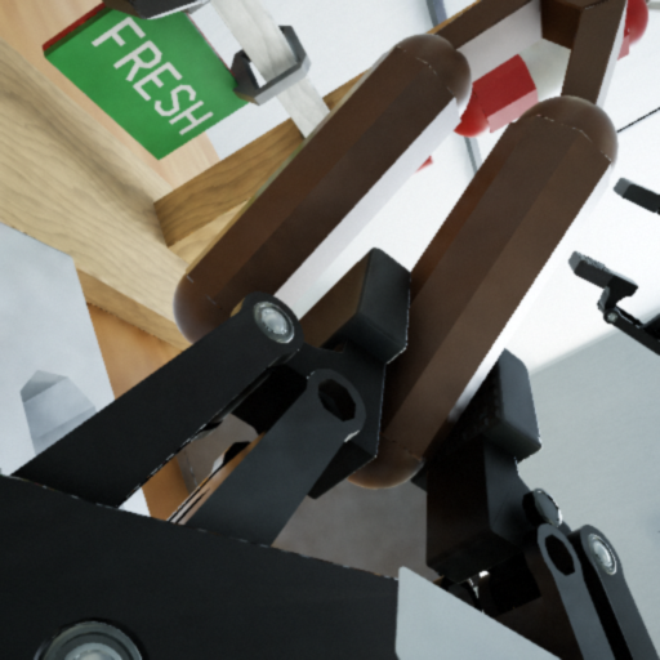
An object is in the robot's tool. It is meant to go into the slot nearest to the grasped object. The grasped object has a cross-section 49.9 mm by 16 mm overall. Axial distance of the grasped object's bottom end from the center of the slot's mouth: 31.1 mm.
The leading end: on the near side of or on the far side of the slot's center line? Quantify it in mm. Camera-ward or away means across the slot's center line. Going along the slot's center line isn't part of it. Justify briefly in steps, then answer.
Leading end at (261, 405), slot at (92, 519)
Gap along the axis ≈ 31.1 mm
Pushed straight in, it lands at (100, 491)
Its miss has a component of 19.4 px to the far side
Scale that way ≈ 3.94 px/mm
Offset = 19.4 / 3.94 = 4.9 mm
Answer: far side, 4.9 mm

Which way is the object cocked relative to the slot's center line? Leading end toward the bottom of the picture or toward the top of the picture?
down

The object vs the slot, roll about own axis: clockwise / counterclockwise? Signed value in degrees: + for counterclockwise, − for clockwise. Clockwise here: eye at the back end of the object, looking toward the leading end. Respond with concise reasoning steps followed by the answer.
Across its leading end, its midline runs from (174, 329) to (366, 497)
Matched to the slot, that would run from (171, 327) to (368, 497)
So it's rolled about 3° clockwise
Answer: -3

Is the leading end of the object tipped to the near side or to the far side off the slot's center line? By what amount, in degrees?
near side, 12°

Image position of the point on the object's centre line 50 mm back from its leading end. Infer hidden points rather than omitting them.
(460, 152)

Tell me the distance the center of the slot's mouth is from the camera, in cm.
11.2 cm

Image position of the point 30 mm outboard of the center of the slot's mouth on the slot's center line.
(255, 434)
